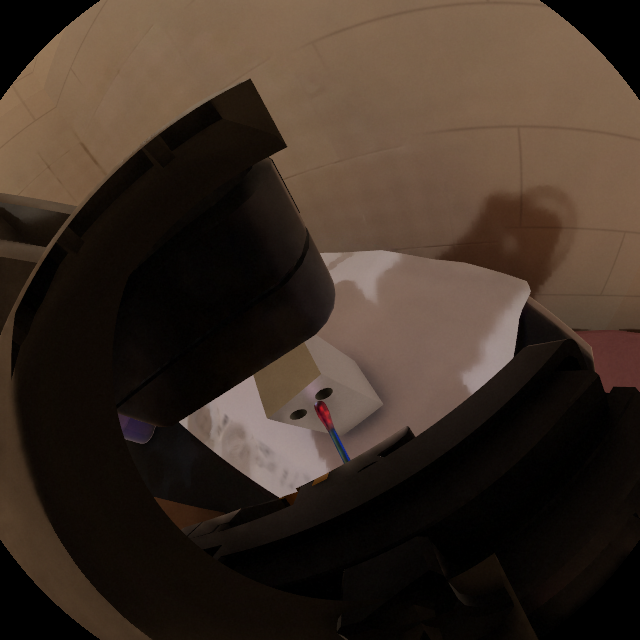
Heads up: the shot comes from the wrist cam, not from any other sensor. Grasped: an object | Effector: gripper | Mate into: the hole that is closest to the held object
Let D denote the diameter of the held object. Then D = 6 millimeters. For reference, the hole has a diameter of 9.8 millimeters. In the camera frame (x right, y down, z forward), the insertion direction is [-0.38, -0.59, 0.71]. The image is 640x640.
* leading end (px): [317, 401]
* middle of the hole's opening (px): [324, 394]
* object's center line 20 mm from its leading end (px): [333, 434]
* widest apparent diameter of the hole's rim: 19 px
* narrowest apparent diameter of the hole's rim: 10 px
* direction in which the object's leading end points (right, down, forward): [-0.37, -0.58, 0.72]
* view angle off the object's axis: 58.9°
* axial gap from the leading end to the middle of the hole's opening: 1 mm
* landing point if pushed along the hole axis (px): [317, 400]
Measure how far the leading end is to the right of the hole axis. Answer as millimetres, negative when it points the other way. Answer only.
-5
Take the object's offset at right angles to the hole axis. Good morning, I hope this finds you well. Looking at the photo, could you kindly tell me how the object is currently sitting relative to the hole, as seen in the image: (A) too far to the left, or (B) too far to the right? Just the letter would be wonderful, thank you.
A
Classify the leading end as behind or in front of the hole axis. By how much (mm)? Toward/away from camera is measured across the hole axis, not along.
2 mm behind
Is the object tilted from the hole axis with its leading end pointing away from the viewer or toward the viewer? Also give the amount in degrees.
1.2° away
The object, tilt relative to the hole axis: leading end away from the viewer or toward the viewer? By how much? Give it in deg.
1.2° away
